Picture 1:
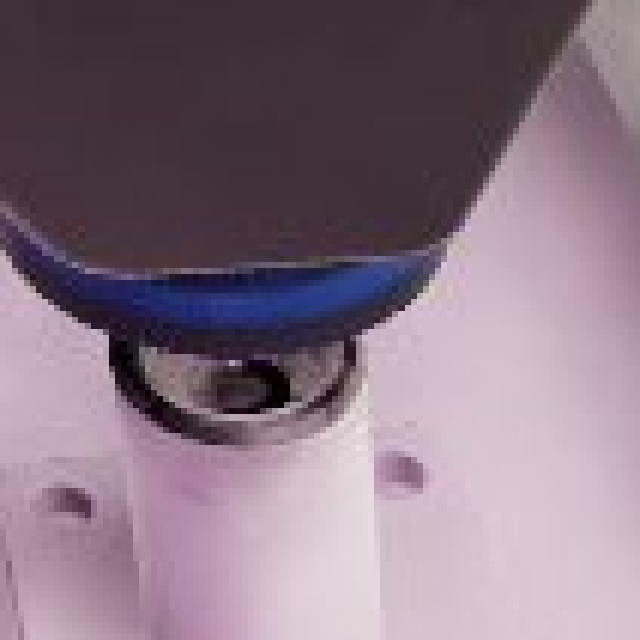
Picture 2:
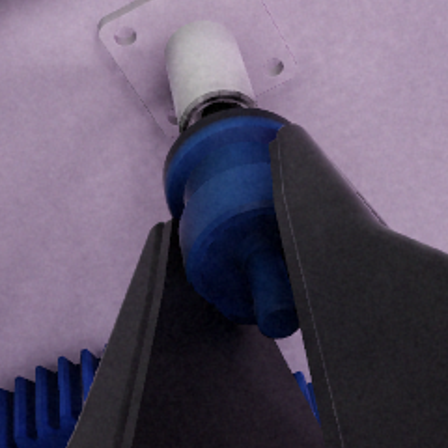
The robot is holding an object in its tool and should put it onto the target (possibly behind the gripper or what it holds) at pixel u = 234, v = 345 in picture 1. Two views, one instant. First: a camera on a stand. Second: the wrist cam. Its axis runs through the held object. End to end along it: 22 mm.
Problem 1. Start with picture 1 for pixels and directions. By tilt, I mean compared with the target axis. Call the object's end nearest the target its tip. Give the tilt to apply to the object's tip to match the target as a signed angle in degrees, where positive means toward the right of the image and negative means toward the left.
+3°
